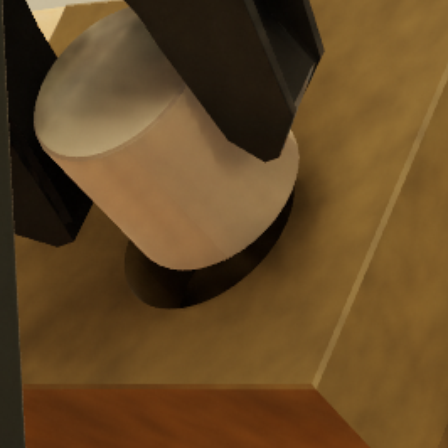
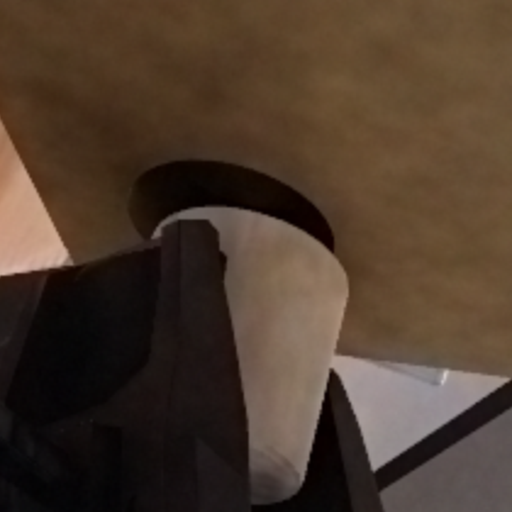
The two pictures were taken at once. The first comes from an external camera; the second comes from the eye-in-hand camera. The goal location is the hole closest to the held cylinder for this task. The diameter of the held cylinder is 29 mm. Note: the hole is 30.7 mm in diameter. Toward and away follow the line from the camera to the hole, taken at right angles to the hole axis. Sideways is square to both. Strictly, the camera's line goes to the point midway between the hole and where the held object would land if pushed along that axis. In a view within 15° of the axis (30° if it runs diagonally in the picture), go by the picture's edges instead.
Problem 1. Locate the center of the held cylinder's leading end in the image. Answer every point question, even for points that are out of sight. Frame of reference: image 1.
[219, 193]

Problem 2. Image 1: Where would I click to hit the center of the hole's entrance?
[208, 226]

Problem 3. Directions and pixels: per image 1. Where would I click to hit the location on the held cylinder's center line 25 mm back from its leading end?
[130, 98]

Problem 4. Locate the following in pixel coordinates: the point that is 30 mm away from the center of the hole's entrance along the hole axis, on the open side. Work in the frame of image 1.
[99, 108]

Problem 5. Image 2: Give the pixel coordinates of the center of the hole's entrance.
[229, 228]

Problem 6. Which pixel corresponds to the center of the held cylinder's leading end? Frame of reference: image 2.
[250, 263]

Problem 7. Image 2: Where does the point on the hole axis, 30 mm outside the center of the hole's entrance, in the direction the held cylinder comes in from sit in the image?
[171, 418]

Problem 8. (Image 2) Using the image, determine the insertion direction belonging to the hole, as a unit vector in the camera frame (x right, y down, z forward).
[0.24, -0.77, 0.59]

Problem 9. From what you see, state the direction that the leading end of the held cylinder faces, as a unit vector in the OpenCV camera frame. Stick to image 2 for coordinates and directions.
[0.26, -0.78, 0.57]

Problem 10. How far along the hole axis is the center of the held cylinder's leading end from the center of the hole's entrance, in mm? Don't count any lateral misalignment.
3.5 mm

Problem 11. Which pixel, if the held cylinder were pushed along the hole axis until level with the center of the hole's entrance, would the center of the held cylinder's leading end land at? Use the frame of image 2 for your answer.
[256, 243]

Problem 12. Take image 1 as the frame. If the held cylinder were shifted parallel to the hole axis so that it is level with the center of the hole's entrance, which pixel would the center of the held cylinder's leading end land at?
[231, 207]

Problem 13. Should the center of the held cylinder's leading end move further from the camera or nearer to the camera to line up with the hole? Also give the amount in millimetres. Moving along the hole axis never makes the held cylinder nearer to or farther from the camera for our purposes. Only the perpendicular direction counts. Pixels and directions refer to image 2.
nearer, 1.8 mm

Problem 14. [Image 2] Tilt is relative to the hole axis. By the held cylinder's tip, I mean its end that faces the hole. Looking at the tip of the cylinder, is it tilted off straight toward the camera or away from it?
Toward

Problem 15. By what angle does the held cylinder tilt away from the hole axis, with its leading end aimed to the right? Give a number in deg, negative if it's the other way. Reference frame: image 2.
1

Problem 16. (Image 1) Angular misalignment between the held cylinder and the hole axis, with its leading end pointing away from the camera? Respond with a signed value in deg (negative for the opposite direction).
2

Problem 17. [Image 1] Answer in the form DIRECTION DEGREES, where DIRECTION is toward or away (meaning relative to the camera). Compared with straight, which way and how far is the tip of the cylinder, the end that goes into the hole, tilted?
away 2
